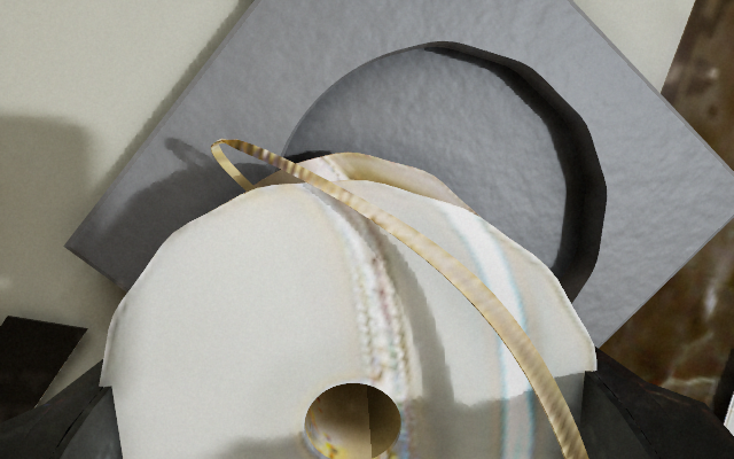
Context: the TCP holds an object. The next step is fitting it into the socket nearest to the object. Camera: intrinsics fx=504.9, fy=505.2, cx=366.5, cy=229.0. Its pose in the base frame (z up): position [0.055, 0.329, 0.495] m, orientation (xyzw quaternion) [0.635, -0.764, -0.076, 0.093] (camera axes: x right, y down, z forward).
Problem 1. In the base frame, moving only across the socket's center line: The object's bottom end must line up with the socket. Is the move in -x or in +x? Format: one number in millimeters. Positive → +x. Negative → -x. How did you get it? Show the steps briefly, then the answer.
Move right ≈ 26.5 mm, along [0.14, -0.99, 0.00]
Move away from the camera ≈ -14.1 mm, along [-0.99, -0.14, 0.00]
x: 26.5 × 0.14 + -14.1 × -0.99 = 17.7 mm
Final answer: 17.7

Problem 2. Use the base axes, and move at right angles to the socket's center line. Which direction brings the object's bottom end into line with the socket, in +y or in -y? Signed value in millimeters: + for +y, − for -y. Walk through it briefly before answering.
Move right ≈ 26.5 mm, along [0.14, -0.99, 0.00]
Move away from the camera ≈ -14.1 mm, along [-0.99, -0.14, 0.00]
y: 26.5 × -0.99 + -14.1 × -0.14 = -24.3 mm
Final answer: -24.3

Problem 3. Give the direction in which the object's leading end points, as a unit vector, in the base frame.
[0.00, 0.00, -1.00]

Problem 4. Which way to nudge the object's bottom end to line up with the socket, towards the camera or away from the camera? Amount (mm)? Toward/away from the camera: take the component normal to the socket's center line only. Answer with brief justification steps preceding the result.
Leading end at (352, 314), socket at (440, 222)
Gap along the axis ≈ 3.4 mm
Pushed straight in, it lands at (352, 309)
Its miss has a component of 55.8 px away from the camera
Scale that way ≈ 3.97 px/mm
Offset = 55.8 / 3.97 = 14.1 mm
Final answer: 14.1 mm towards

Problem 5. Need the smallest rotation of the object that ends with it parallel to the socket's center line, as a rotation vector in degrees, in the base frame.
[0, 0, 0]
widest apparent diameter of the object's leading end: 322 px
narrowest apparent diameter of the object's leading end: 298 px
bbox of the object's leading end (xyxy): [189, 152, 510, 454]
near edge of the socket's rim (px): (388, 50)
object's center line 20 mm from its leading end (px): (353, 354)
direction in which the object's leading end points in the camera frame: [-0.04, -0.23, 0.97]
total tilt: 0°
